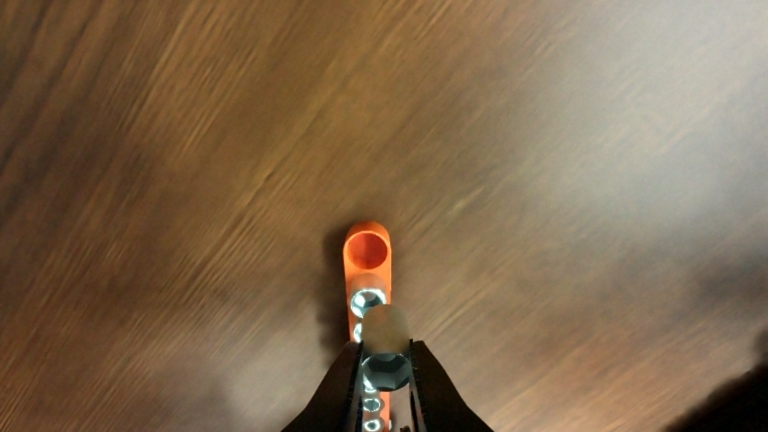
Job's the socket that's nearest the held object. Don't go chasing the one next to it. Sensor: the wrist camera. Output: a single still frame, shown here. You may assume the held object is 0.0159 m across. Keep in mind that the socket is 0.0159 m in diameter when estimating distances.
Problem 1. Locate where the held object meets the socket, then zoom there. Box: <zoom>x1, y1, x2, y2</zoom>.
<zoom>250, 190, 470, 410</zoom>
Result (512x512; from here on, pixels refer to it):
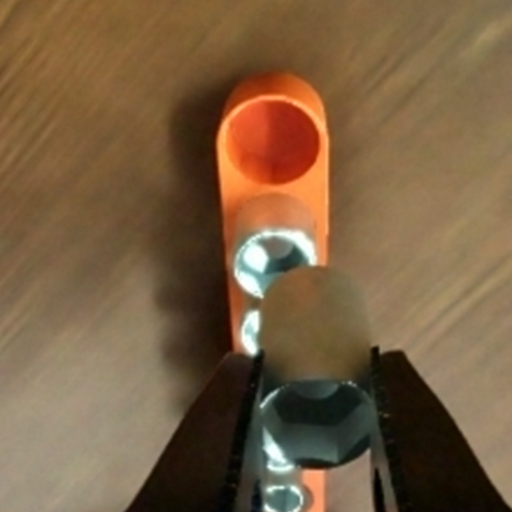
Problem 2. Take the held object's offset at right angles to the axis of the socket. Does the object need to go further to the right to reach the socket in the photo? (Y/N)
N
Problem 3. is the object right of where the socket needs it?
yes
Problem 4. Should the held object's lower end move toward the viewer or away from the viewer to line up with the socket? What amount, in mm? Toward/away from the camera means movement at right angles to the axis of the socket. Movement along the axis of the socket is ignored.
13.9 mm toward
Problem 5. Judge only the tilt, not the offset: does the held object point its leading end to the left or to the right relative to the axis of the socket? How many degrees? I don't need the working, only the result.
0 degrees
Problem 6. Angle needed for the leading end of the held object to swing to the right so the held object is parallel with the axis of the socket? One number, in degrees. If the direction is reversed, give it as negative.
0
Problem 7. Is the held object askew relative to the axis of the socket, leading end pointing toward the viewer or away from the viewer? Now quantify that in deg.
2 degrees toward
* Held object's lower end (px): (314,308)
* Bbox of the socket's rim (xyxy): [224, 100, 319, 185]
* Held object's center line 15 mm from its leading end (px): (317,389)
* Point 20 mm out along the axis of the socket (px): (267,205)
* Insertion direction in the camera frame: [-0.02, -0.34, 0.94]
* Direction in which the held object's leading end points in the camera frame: [-0.02, -0.37, 0.93]
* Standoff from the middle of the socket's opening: 24.9 mm
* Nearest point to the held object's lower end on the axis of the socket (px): (266,224)
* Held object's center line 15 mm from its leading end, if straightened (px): (316,386)
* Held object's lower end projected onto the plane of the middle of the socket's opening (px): (311,215)
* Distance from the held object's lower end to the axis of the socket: 15.5 mm
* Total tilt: 2 degrees
